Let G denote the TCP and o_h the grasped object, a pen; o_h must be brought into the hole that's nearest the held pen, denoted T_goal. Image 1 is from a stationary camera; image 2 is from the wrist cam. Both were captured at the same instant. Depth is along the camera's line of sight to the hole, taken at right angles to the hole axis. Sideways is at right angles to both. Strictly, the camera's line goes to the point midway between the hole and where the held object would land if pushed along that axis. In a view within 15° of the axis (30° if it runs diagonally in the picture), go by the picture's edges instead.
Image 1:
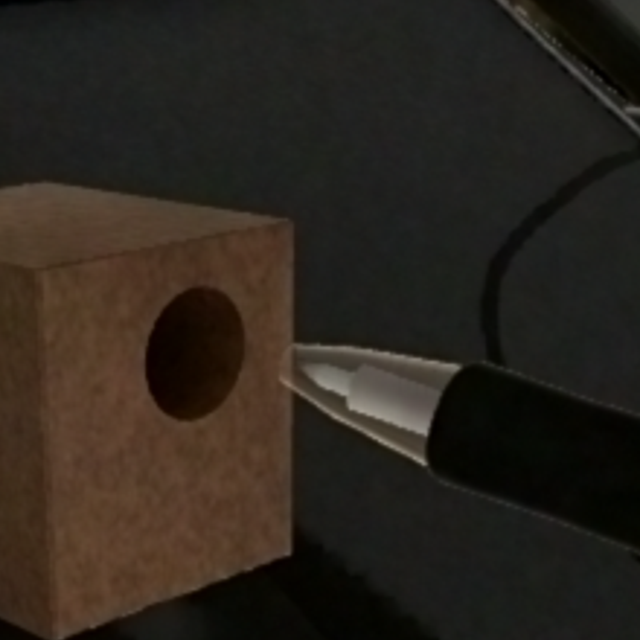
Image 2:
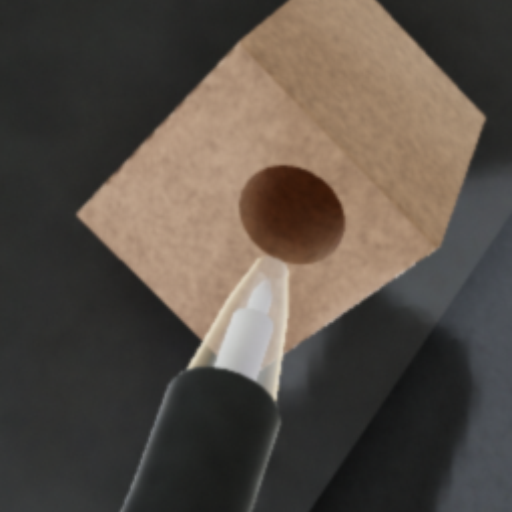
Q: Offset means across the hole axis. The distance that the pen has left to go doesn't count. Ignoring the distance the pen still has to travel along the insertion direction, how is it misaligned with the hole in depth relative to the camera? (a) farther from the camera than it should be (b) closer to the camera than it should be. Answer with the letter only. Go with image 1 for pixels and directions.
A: a

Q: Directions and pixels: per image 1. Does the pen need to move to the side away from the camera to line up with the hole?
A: No

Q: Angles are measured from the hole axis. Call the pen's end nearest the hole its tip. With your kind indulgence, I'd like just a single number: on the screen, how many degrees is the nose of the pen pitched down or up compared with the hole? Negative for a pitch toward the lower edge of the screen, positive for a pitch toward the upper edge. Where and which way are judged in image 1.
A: +5°

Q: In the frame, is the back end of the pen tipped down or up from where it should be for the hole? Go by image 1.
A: down

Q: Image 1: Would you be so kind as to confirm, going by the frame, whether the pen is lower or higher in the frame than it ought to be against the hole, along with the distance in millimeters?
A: Higher, 1.3 mm

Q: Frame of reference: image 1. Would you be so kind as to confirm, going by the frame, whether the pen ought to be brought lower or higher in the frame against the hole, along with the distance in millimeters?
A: Lower, 1.3 mm

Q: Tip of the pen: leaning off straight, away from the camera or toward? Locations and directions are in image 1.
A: Toward

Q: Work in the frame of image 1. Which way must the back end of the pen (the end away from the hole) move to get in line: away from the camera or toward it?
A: Toward it

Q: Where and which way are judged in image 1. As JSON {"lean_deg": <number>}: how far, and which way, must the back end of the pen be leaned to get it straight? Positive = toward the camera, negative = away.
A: {"lean_deg": 17}
